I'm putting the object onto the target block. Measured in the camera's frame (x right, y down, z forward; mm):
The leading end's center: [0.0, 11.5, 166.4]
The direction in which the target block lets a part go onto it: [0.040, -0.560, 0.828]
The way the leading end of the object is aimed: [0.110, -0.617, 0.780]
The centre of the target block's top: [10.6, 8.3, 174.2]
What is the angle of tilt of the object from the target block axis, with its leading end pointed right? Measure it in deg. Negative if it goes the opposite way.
4
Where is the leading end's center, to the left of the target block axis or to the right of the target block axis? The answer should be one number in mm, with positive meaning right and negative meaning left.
-10.3
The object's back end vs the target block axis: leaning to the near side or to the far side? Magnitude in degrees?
far side, 4 degrees
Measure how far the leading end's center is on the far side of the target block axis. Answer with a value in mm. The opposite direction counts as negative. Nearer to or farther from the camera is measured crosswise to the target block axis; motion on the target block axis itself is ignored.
-1.7
